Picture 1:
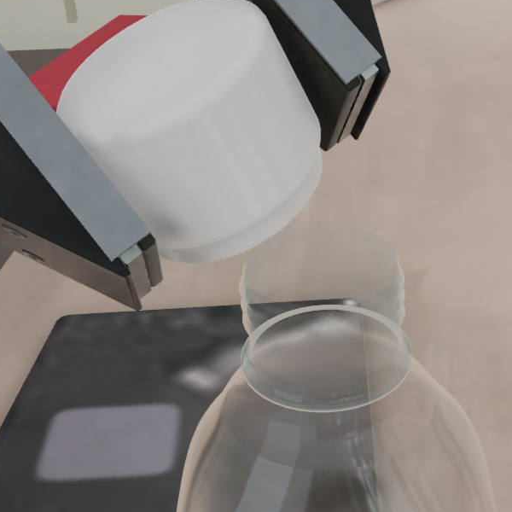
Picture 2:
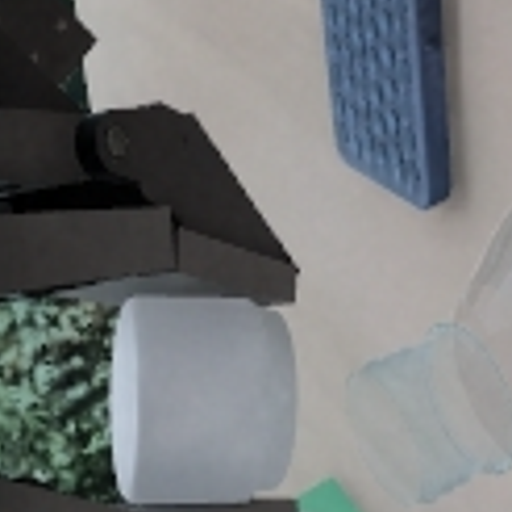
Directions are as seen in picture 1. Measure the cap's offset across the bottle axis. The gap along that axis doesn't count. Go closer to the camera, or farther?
Farther.
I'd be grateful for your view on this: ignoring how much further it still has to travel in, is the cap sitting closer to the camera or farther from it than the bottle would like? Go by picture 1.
closer
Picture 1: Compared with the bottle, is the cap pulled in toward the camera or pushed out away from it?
Pulled in
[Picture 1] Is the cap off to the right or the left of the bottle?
It's off to the left.
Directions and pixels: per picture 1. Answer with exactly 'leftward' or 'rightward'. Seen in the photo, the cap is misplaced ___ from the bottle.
leftward
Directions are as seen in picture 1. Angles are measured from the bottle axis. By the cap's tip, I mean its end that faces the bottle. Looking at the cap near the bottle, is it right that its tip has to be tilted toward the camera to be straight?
Yes
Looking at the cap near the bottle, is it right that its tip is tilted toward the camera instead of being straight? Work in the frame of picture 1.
No
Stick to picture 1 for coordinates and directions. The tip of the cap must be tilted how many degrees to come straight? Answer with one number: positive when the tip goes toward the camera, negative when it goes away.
+11°
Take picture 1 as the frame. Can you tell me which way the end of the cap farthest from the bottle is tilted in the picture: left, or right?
Left
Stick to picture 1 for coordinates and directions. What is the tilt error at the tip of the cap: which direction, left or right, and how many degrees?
Right, 20°
